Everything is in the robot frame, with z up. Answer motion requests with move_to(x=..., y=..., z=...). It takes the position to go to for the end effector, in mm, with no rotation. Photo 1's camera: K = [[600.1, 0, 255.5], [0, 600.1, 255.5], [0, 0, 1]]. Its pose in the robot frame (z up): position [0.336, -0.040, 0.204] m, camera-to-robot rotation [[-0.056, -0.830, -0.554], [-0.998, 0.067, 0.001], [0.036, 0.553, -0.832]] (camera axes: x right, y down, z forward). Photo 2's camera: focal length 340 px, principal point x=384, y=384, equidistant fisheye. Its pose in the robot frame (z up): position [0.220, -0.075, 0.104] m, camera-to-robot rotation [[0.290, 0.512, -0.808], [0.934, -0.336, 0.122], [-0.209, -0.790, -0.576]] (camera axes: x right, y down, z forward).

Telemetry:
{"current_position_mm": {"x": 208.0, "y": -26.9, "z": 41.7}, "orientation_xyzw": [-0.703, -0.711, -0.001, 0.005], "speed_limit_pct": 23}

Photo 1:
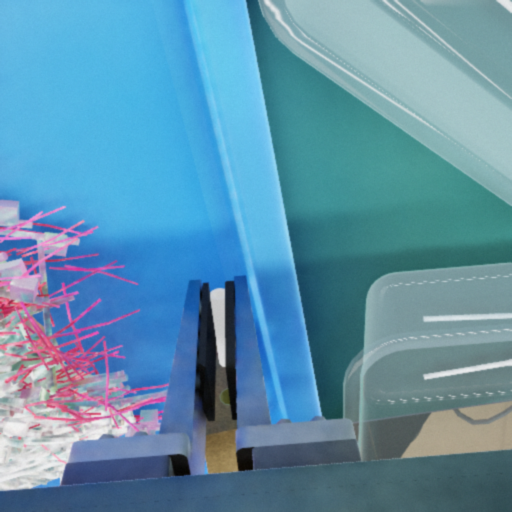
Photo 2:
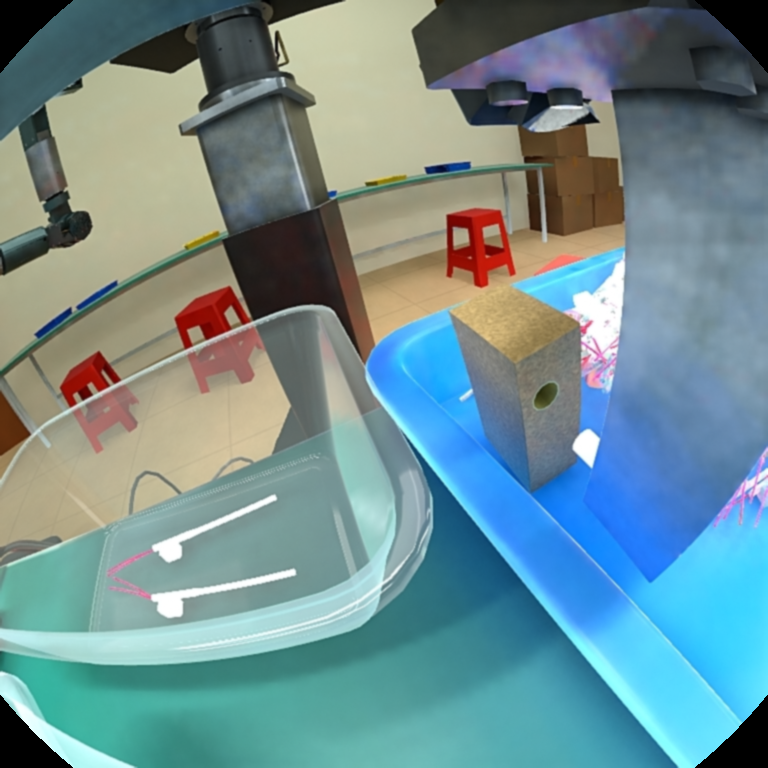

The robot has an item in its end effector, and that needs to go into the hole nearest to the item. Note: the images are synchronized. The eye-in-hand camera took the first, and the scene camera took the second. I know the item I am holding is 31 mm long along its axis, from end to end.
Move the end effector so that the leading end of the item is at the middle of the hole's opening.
move_to(x=193.0, y=-27.1, z=44.8)
